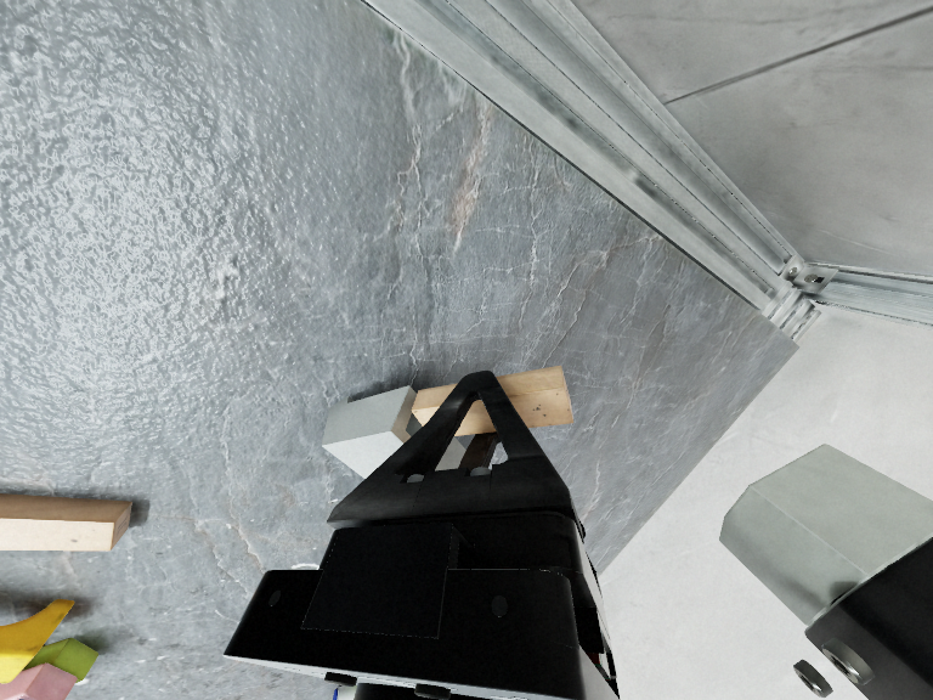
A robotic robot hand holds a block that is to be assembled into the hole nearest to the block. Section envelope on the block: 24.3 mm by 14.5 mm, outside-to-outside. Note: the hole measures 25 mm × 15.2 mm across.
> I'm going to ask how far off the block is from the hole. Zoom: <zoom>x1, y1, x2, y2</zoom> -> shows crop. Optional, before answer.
<zoom>330, 290, 570, 530</zoom>
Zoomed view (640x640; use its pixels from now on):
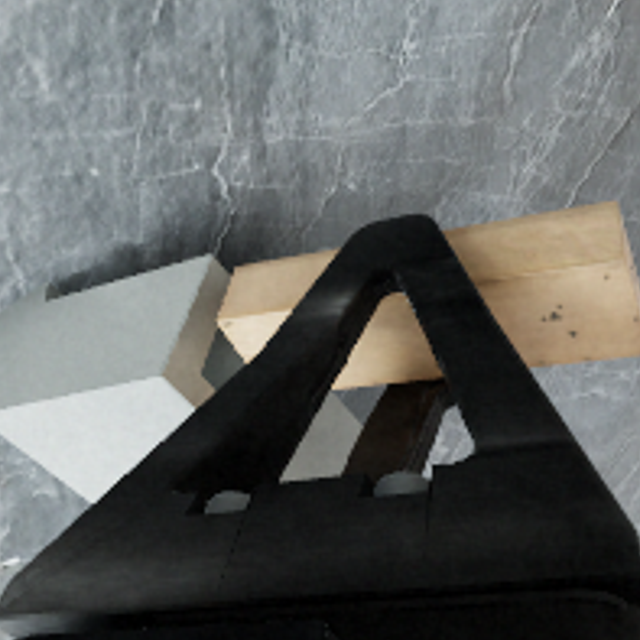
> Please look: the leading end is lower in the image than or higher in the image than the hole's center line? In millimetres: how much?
higher, 9 mm
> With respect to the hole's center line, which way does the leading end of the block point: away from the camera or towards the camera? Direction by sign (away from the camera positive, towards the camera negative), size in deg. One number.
-7
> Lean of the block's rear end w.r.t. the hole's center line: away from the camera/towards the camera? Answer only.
away
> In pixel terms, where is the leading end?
(252, 332)
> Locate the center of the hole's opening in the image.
(248, 378)
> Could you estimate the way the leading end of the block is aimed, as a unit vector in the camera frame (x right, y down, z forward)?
[-0.92, 0.20, 0.34]
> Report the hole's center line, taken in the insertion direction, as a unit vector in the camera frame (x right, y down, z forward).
[-0.86, 0.28, 0.43]
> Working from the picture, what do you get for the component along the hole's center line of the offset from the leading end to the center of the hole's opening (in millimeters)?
3 mm
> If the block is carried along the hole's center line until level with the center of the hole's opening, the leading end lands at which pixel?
(240, 334)
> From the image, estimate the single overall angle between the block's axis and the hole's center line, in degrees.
8°
